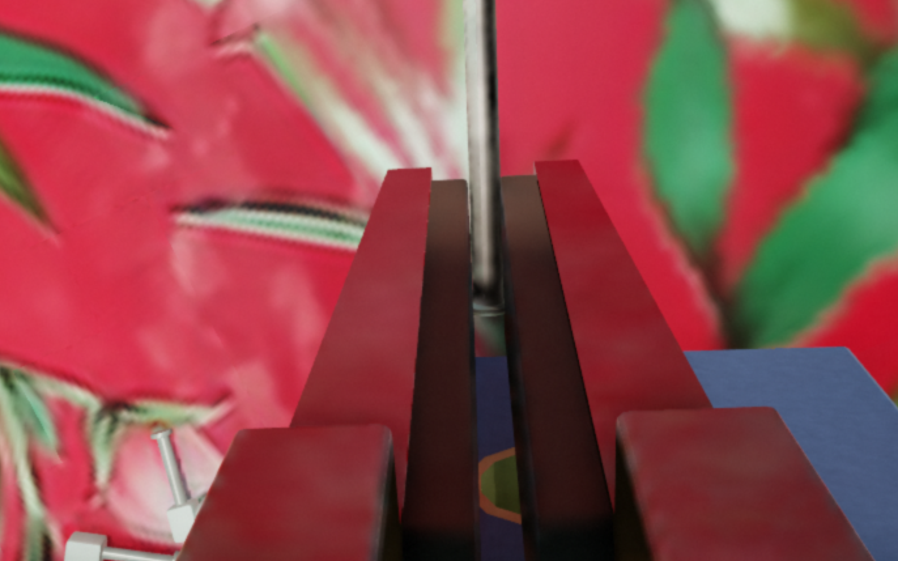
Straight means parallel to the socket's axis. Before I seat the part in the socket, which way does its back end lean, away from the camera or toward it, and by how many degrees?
Away from the camera, by 6.6 degrees.
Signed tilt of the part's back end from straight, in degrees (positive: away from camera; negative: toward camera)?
+6.6°
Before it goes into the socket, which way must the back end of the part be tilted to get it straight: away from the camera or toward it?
The back end must be tilted 6.6° toward the camera.
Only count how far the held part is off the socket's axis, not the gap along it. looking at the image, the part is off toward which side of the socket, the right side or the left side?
the left side
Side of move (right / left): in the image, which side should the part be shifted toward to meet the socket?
Right
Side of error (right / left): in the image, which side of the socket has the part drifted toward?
Left
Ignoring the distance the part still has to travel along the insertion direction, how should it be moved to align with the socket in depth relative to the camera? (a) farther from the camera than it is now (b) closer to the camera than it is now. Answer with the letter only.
a
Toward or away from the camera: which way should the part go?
Away from the camera
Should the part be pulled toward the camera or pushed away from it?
pushed
